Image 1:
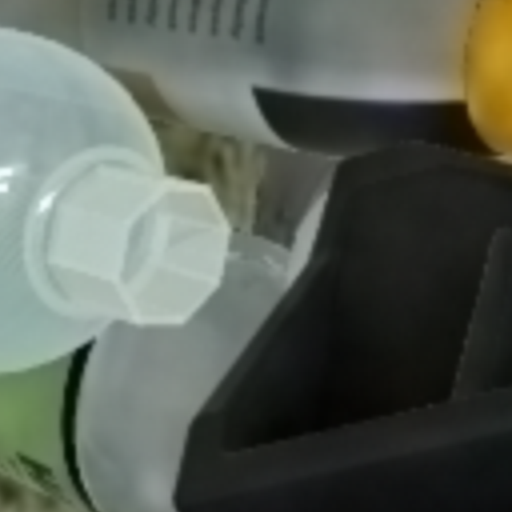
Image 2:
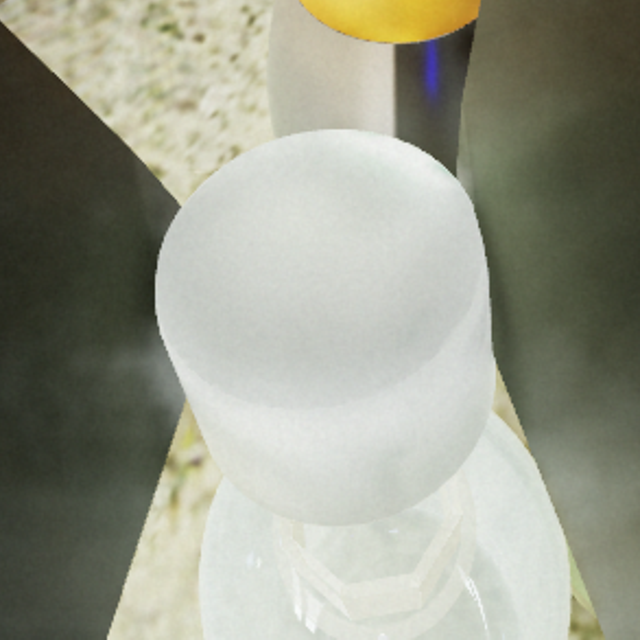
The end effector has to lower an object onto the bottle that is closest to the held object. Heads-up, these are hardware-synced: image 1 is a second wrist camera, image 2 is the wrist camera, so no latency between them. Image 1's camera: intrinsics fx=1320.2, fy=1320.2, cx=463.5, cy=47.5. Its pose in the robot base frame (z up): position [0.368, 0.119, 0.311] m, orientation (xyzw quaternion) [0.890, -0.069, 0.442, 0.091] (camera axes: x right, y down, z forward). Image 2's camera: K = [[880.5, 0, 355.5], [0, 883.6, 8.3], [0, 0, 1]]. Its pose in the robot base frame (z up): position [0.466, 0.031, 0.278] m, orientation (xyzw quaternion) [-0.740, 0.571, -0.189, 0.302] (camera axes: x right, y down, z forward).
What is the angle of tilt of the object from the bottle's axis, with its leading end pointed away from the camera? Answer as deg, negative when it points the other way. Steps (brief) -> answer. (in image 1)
If it were straight, the object would be seen about 51° from end-on
It's seen about 56° from end-on
Its rear end leans 56 - 51 = 5° farther from the camera, so its leading end points closer to the camera
=> -5
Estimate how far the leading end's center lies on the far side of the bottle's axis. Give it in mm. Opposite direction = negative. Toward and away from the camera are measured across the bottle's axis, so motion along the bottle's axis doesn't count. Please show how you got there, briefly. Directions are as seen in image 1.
Image 1: leading end at (346, 286), bottle at (174, 253)
Image 2: leading end at (345, 366), bottle at (366, 487)
Let g be the gap along the axis, d the offset away from image 1's camera, and s the offset downward in image 1
s ≈ -2.2 mm
In image 1 it looks 24.0 mm out along the axis: 0.69 g + 0.73 d + 0.01 s = 24.0
In image 2 it looks 0.5 mm across the axis (right is positive): 0.86 d + 0.5 s = 0.5
Solving: g = 32.8 mm, d = 1.9 mm
=> +1.9
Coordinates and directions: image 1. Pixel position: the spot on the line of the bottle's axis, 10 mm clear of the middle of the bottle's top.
(219, 266)
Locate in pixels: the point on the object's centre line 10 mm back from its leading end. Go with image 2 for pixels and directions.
(331, 306)
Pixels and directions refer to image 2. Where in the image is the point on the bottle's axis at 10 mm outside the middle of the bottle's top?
(361, 465)
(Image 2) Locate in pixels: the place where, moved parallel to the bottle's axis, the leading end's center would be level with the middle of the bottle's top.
(364, 462)
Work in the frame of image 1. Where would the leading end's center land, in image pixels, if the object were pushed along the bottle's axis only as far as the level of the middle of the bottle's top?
(187, 242)
